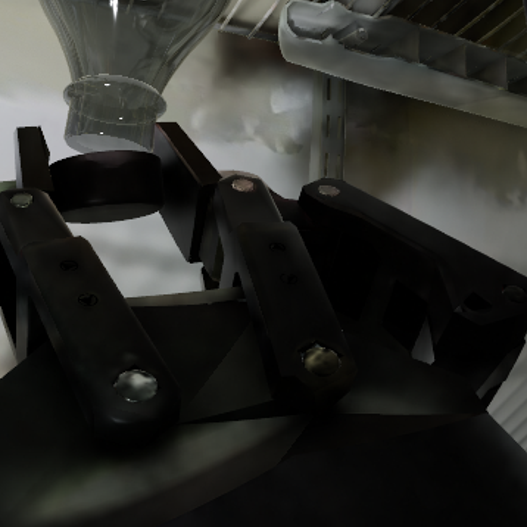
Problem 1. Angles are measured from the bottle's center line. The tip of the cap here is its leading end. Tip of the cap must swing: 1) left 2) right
2
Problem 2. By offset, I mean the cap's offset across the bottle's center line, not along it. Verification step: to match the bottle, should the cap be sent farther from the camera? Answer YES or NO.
YES
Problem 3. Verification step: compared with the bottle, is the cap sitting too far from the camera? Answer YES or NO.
NO
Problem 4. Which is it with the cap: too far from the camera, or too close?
Too close to the camera, 5.8 mm.
